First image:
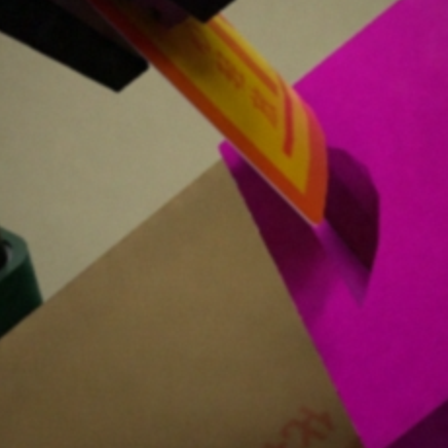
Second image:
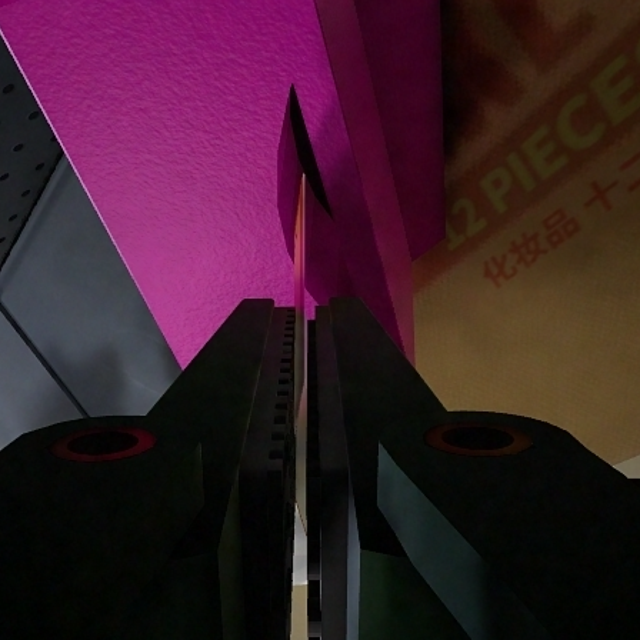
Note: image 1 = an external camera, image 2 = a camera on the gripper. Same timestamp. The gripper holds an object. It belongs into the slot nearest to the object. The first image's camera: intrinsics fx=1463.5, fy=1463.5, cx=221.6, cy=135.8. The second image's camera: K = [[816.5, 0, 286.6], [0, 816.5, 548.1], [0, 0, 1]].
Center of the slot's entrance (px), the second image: [313, 245]
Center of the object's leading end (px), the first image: [290, 130]
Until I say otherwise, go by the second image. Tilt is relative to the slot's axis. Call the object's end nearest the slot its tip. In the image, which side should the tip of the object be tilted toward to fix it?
Right
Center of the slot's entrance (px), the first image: [336, 191]
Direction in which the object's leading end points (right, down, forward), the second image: [0.01, -0.77, 0.63]
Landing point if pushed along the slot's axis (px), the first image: [319, 165]
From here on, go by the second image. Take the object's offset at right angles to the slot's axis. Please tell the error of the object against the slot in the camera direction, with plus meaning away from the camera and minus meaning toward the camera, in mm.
+9.2 mm
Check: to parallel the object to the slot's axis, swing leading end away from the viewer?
No
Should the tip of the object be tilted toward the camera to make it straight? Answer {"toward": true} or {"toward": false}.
{"toward": true}
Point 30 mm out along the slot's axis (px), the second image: [303, 361]
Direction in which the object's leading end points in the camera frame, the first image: [0.66, 0.66, 0.36]
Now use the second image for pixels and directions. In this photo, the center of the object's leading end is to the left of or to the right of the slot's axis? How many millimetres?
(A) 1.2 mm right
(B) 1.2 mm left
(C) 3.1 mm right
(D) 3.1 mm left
C
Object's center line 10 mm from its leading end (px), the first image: [238, 76]
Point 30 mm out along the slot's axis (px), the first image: [180, 3]
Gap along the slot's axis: 6.1 mm
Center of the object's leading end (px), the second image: [325, 311]
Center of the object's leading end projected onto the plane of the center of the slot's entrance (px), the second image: [327, 290]
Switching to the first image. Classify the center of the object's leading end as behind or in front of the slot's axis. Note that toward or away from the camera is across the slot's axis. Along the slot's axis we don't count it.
Behind
